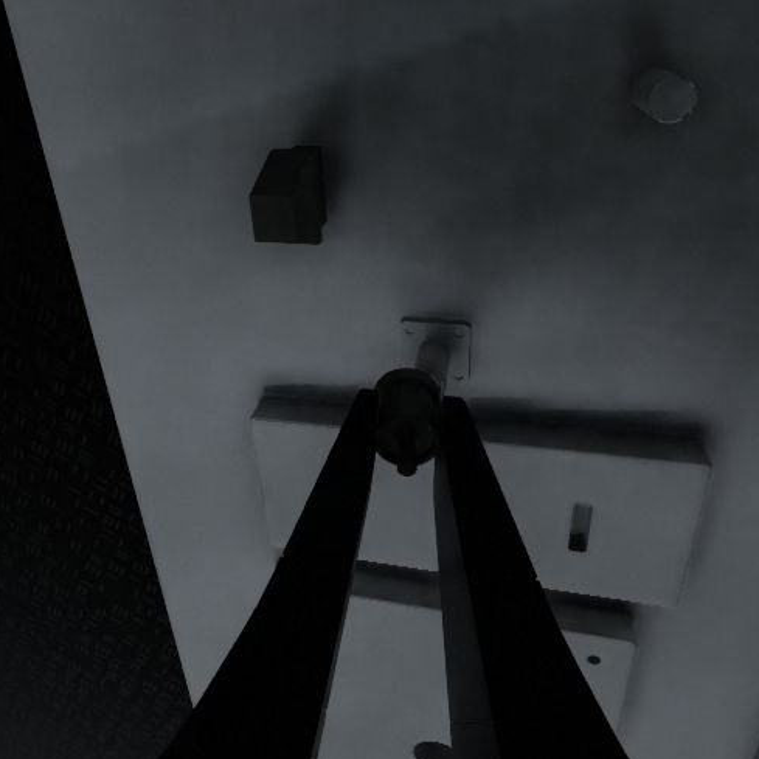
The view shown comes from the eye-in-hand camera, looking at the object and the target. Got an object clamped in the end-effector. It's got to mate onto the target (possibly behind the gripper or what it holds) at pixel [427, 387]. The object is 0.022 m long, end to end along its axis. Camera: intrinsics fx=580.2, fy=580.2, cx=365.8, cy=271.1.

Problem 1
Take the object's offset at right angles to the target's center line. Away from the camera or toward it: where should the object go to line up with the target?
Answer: Away from it
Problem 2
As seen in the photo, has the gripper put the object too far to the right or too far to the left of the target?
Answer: It has put it too far to the left.
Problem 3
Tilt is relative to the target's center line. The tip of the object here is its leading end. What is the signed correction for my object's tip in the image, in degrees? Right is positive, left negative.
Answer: 9°
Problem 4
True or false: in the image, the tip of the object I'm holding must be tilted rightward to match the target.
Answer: True
